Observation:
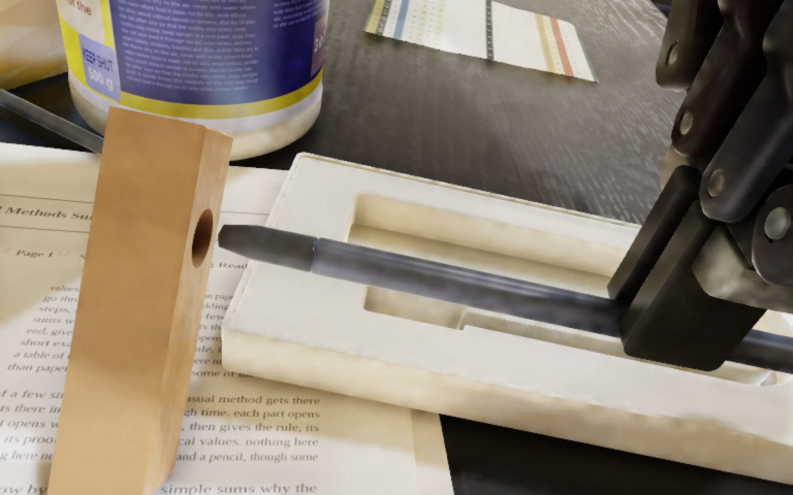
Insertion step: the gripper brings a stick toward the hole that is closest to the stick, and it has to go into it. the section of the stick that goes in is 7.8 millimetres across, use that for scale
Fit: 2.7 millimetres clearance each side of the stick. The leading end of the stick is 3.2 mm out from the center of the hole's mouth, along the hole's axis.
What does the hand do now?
It's lined up and straight, so guide it straight in.
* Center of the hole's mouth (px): x=202, y=238
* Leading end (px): x=217, y=234
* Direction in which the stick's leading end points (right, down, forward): [-0.98, -0.21, -0.05]
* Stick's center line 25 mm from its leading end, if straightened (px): x=330, y=257
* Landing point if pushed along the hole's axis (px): x=203, y=231
